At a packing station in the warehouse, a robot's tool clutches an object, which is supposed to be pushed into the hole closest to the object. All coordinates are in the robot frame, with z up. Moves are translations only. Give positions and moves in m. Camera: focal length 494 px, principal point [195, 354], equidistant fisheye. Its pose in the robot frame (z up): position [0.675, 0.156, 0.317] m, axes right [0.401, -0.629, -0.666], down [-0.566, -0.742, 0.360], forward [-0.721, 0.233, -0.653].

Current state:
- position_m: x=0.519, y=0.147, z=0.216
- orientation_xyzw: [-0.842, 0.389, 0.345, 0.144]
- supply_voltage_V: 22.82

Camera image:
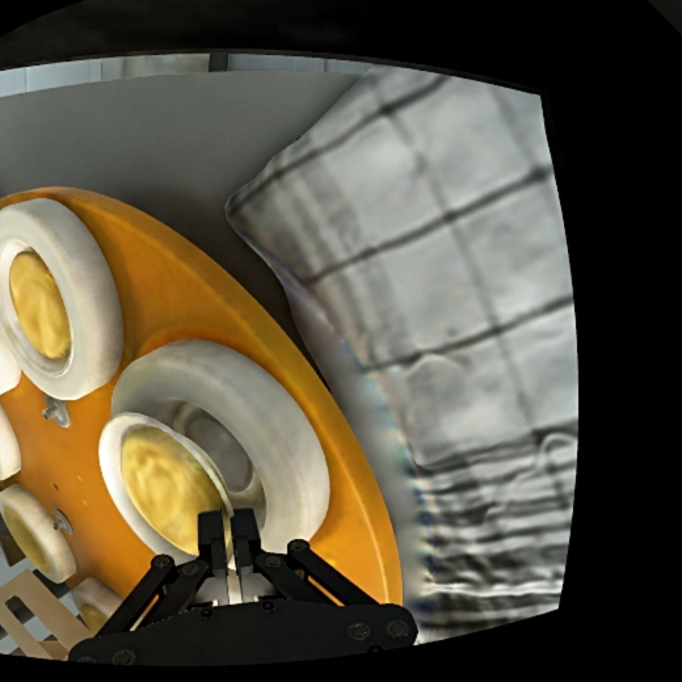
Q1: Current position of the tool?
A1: x=0.519, y=0.147, z=0.216
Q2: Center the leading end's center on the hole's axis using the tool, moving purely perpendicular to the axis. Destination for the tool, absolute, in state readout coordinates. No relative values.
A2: x=0.524, y=0.146, z=0.216
